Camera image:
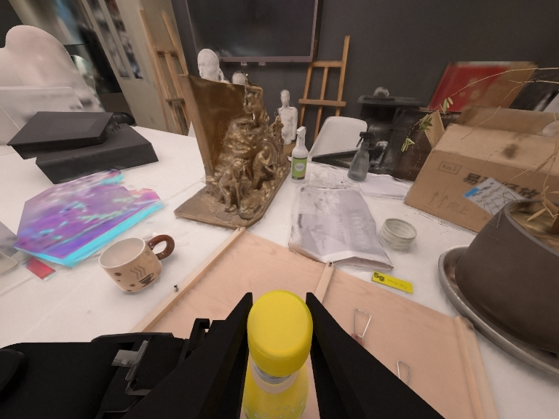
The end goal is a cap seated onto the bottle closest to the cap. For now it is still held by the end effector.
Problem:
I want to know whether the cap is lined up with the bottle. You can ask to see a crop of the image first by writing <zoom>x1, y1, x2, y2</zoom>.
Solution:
<zoom>210, 260, 340, 390</zoom>
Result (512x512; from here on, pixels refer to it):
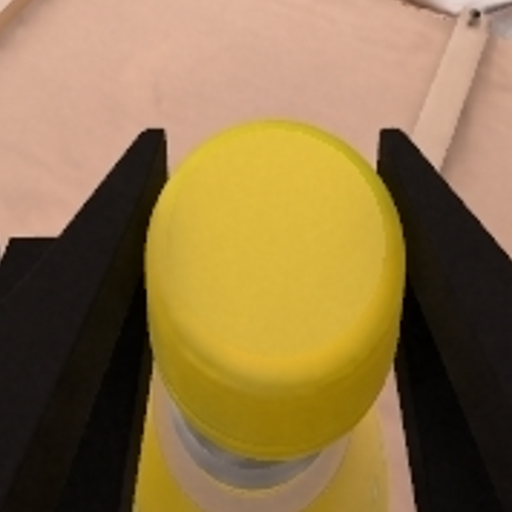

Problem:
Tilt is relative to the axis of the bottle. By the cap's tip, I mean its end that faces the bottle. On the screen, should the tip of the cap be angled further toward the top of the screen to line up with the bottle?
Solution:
Yes

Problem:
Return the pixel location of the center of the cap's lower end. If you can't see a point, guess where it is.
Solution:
[273, 302]

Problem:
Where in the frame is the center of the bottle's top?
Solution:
[254, 353]

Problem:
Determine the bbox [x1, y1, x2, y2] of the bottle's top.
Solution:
[168, 257, 341, 470]

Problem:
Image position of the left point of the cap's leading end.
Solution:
[151, 302]

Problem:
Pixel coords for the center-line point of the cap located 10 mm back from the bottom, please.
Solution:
[274, 263]

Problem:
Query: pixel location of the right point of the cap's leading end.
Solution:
[395, 303]

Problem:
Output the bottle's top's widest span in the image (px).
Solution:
214

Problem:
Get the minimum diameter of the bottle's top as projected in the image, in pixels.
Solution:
173

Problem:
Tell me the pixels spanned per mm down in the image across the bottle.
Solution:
8.4

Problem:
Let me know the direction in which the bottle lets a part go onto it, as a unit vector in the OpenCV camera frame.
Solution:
[-0.01, 0.79, 0.62]

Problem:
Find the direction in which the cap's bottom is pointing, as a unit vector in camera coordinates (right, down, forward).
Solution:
[-0.01, 0.85, 0.53]

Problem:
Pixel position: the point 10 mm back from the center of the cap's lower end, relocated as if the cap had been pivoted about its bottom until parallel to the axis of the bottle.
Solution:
[274, 273]

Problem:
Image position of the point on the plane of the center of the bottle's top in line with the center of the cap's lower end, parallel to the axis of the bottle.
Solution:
[272, 353]

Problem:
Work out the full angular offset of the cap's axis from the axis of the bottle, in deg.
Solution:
6.3
